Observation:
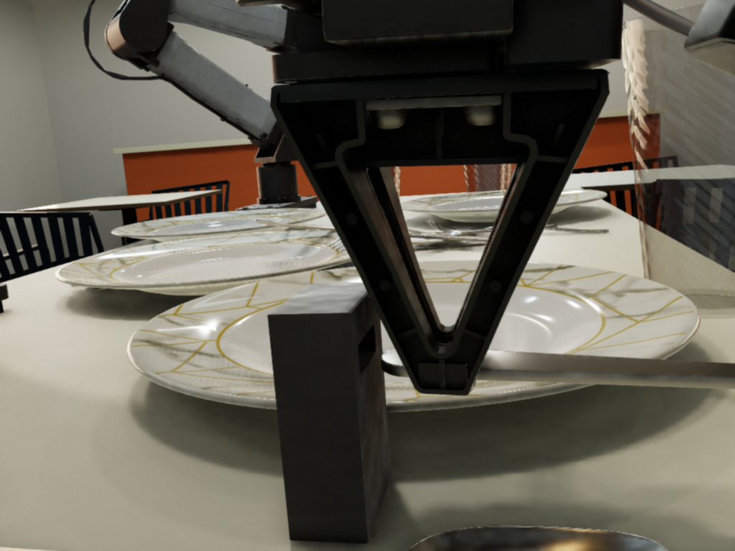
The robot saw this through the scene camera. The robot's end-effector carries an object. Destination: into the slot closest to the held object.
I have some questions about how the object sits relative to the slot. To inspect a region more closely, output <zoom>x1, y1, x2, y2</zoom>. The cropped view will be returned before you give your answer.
<zoom>330, 210, 660, 540</zoom>
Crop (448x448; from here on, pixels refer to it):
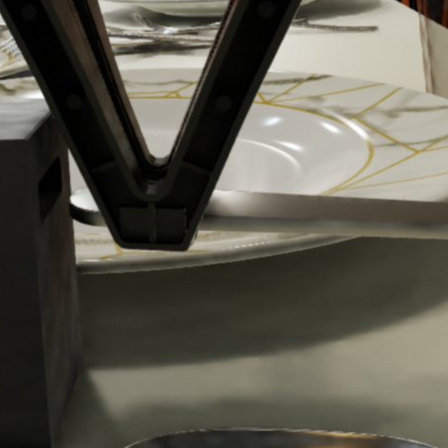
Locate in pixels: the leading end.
x=69, y=203
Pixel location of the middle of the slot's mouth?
x=50, y=187
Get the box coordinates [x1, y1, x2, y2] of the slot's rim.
[37, 152, 62, 226]
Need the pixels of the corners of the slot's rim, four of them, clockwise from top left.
x=59, y=152, x=62, y=191, x=40, y=226, x=37, y=183
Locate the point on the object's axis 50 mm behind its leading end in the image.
x=337, y=214
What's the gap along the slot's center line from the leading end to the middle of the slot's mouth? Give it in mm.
3 mm
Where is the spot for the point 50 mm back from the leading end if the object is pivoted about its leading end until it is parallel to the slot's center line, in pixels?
x=337, y=201
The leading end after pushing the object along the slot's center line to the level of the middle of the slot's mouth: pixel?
x=54, y=203
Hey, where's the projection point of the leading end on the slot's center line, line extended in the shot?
x=66, y=187
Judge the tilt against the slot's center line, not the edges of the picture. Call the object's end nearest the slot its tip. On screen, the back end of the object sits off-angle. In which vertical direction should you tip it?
Up
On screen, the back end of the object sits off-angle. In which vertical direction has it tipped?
Down
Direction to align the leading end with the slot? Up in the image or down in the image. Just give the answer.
Up
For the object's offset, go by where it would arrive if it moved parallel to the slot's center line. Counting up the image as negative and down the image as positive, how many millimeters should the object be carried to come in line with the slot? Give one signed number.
-3 mm
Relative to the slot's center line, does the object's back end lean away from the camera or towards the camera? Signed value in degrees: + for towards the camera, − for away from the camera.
-1
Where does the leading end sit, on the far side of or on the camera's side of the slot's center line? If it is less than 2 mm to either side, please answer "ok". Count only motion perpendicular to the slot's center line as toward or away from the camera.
Far side
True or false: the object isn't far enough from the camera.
False
